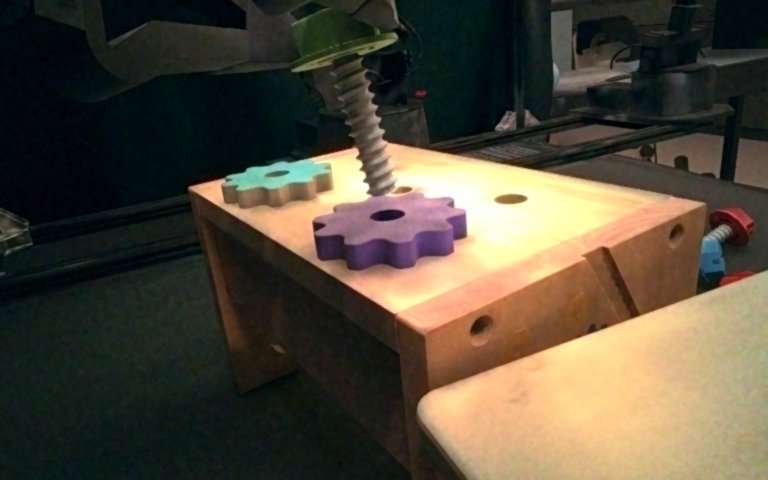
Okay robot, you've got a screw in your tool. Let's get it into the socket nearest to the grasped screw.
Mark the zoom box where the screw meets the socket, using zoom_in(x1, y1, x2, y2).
zoom_in(280, 70, 480, 270)
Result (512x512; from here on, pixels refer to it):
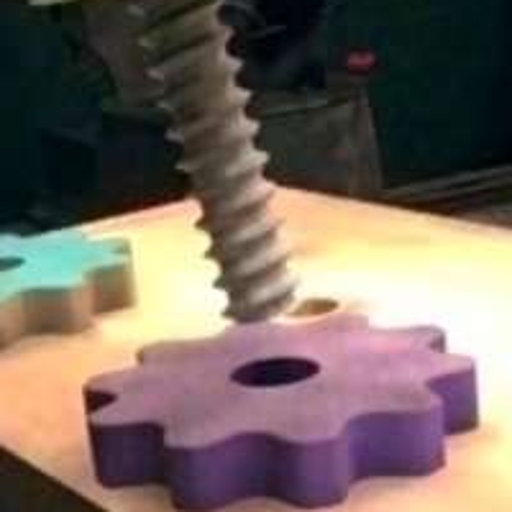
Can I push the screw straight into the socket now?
No. Tilt the screw's rear end 10° to the right and 7° toward the viewer, pivoting on its lower end. Move the screw 1 mm to the right. Then guide it straight in.
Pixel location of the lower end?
x=264, y=315
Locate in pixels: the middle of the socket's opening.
x=274, y=371
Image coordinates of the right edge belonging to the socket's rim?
x=319, y=366
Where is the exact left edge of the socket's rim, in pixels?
x=229, y=376
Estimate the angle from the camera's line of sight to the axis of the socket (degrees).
72
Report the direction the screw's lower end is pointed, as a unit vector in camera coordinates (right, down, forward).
[0.28, 0.93, 0.24]
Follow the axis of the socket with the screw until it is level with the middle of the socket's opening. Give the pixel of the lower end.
x=270, y=372
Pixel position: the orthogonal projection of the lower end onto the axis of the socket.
x=268, y=314
